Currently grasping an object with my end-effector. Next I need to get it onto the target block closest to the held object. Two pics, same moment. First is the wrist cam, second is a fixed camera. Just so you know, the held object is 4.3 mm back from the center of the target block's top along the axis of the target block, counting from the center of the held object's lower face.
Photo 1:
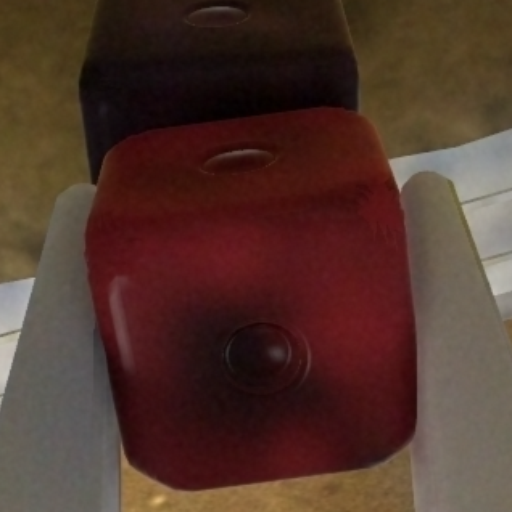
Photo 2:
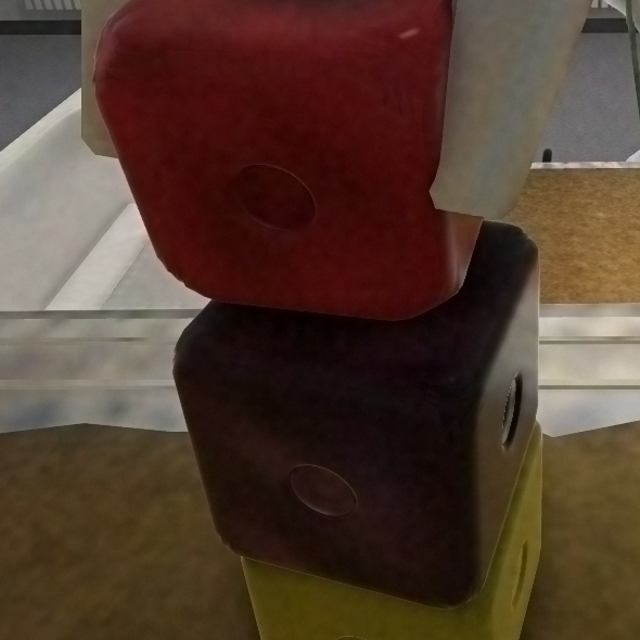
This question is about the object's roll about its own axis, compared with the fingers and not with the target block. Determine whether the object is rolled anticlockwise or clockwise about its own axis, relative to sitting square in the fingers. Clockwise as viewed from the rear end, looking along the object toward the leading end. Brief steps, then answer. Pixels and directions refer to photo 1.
Across its leading end, its midline runs from (129, 249) to (378, 216)
Square in the fingers, that would run from (128, 238) to (379, 228)
So it's rolled about 6° anticlockwise
=> anticlockwise
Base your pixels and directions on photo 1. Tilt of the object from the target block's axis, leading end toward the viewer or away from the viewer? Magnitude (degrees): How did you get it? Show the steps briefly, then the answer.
Leading end at (254, 233)
30 mm back along its center line: (260, 346)
If it were straight, that would be at (259, 376)
The difference has a component of 29.0 px toward the viewer
At about 7.53 px/mm, that's 29.0 / 7.53 = 3.9 mm
Its rear end leans asin(3.9 / 30) = 7° that way, so its leading end points away from the viewer
=> away, 7°
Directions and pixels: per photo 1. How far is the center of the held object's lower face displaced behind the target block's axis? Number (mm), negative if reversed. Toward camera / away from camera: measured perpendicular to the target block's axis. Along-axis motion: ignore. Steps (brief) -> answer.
Photo 1: leading end at (254, 233), target block at (224, 191)
Photo 2: leading end at (353, 223), target block at (370, 275)
Let g be the gap along the axis, d the offset away from photo 1's camera, and s the offset to the right in photo 1
s ≈ 3.8 mm
In photo 1 it looks 5.3 mm out along the axis: 0.48 g + 0.88 d - 0.02 s = 5.3
In photo 2 it looks 6.5 mm out along the axis: 0.8 g + 0.52 d + 0.29 s = 6.5
Solving: g = 4.3 mm, d = 3.8 mm
=> 3.8
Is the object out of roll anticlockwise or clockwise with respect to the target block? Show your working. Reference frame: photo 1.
Across its leading end, its midline runs from (129, 249) to (378, 216)
Matched to the target block, that would run from (128, 240) to (379, 225)
So it's rolled about 5° anticlockwise
=> anticlockwise
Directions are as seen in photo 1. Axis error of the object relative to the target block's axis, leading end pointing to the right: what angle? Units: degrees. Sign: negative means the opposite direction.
0
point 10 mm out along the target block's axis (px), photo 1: (224, 230)
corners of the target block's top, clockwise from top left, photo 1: (78, 79), (351, 64), (354, 292), (110, 305)
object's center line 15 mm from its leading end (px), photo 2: (332, 121)
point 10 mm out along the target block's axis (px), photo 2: (363, 204)
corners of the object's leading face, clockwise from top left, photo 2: (281, 140), (505, 155), (450, 336), (168, 304)
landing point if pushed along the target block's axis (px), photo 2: (356, 252)
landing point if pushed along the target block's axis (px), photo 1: (253, 216)
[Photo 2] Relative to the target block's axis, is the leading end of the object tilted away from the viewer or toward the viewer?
away
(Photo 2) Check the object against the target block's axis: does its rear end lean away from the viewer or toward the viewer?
toward
